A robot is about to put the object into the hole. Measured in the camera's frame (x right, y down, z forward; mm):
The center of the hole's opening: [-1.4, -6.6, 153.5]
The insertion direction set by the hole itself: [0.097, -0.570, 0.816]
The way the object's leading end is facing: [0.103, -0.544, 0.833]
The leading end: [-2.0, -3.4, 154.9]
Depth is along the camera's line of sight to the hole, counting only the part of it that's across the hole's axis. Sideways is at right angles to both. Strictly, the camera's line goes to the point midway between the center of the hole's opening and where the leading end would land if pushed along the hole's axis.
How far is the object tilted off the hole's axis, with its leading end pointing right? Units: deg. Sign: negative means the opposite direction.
1
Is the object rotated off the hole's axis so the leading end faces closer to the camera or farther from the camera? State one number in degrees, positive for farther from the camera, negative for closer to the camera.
2
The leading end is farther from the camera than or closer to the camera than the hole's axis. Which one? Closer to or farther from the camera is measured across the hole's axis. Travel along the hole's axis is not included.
Farther
